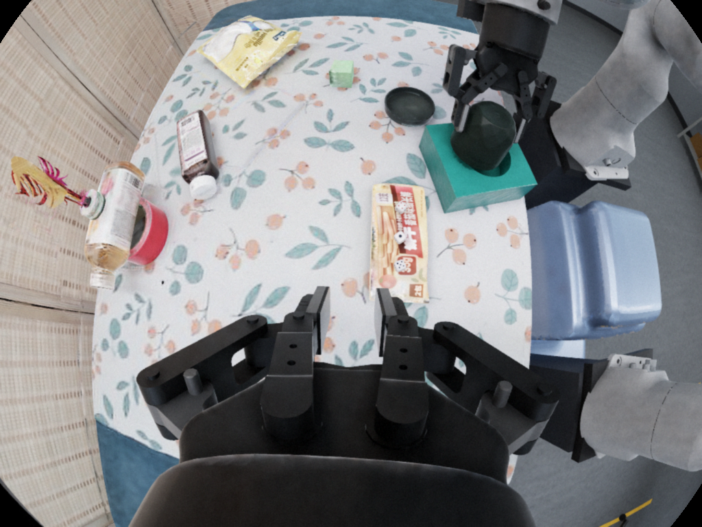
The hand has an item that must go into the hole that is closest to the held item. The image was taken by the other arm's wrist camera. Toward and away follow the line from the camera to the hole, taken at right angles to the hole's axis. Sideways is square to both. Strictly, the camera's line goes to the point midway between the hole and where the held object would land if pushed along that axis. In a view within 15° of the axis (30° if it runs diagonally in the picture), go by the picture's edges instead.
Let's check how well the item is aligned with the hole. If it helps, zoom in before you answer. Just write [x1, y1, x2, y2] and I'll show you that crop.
[390, 60, 520, 190]
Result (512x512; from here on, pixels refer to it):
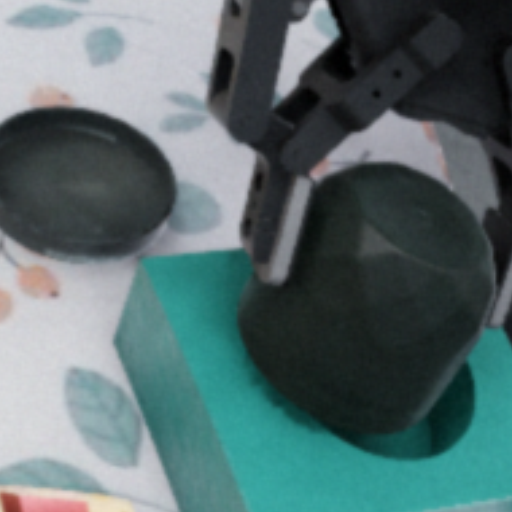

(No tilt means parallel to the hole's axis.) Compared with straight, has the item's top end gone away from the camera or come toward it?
Away

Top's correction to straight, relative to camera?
6° toward the camera.

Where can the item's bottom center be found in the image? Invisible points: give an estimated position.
(339, 345)

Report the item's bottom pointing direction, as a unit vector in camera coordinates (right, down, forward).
[-0.05, 0.29, 0.96]

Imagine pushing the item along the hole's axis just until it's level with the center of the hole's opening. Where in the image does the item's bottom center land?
(334, 352)
